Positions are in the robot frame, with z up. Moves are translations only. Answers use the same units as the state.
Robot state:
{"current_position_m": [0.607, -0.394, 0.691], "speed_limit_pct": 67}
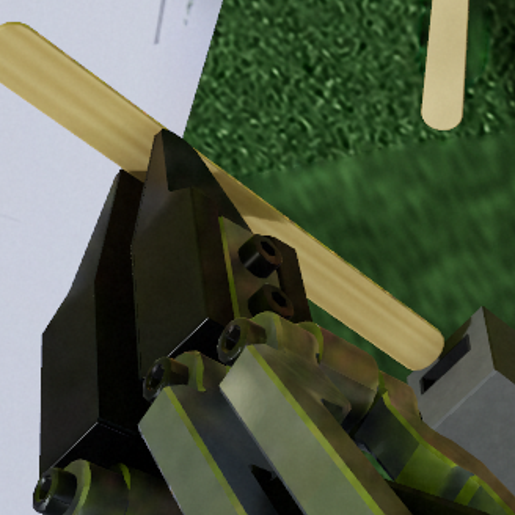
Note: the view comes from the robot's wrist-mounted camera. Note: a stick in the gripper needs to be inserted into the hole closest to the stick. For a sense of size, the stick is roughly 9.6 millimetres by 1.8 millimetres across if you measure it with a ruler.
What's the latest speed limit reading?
67%
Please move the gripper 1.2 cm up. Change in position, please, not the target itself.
[0.000, 0.000, 0.012]
